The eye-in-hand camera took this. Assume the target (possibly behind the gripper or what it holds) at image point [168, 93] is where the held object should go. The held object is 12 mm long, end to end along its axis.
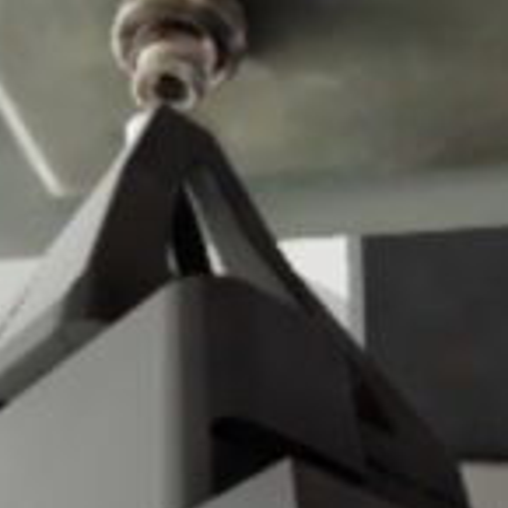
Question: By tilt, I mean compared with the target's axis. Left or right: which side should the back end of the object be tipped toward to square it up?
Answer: Left
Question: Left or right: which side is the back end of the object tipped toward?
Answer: Right
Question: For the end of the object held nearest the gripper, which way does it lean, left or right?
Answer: right
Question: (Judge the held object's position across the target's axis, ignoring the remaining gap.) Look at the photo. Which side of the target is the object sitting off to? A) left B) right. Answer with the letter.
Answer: A
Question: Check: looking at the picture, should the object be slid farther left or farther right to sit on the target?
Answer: Farther right
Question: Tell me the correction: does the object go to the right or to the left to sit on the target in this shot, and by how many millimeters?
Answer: To the right, 1.6 millimeters
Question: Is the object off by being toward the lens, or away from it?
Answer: Away from the lens, 2.2 mm.
